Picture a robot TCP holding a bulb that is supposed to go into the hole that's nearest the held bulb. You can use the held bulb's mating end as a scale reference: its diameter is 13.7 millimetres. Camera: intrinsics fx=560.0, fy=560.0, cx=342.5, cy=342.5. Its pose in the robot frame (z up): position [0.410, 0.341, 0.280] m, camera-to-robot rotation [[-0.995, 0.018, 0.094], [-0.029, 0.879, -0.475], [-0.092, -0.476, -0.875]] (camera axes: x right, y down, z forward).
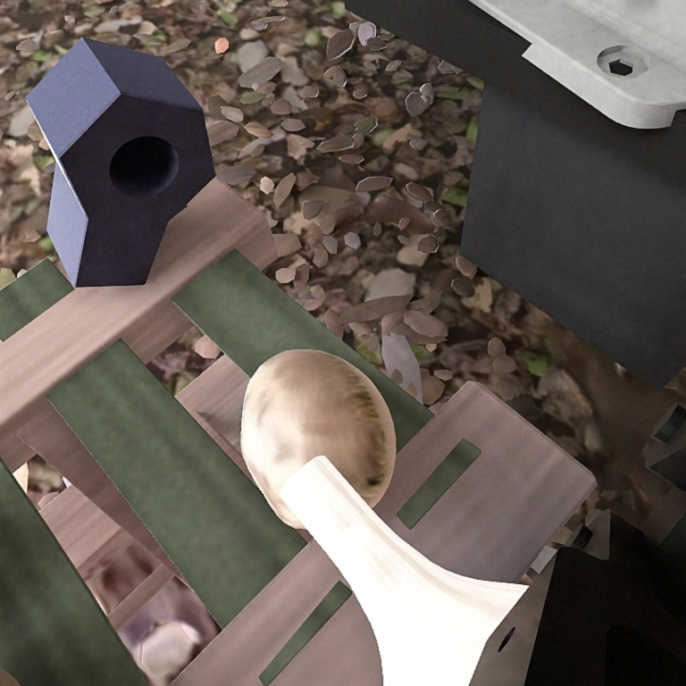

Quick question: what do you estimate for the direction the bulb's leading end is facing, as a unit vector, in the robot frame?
[0.68, -0.71, 0.19]

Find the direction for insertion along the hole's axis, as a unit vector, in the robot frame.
[0.56, -0.83, 0.00]

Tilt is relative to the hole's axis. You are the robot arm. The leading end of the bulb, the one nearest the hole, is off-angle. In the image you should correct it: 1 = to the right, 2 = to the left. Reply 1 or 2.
1

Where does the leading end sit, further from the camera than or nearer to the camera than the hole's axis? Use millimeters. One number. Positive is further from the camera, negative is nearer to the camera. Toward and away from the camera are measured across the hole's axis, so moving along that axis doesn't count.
-2.6

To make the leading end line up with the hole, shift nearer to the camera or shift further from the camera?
further

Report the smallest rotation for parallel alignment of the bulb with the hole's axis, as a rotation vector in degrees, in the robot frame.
[9, 6, -9]

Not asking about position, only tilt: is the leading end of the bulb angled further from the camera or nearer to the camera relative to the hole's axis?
nearer

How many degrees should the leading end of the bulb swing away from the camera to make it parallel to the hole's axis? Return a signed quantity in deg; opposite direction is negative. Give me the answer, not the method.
11.5

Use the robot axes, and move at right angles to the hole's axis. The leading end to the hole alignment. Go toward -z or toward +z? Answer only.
-z

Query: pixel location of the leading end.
(299, 472)

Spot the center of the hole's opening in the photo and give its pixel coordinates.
(145, 168)

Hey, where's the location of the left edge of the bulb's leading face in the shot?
(277, 493)

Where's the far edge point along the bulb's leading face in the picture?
(301, 475)

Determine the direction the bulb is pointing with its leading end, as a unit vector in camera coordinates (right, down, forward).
[-0.67, -0.70, 0.24]

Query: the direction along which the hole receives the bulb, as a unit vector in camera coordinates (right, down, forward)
[-0.53, -0.72, 0.45]

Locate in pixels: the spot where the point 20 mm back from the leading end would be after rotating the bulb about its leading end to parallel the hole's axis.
(357, 567)

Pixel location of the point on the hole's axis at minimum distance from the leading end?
(332, 455)

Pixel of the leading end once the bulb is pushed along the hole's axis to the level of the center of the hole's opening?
(117, 173)
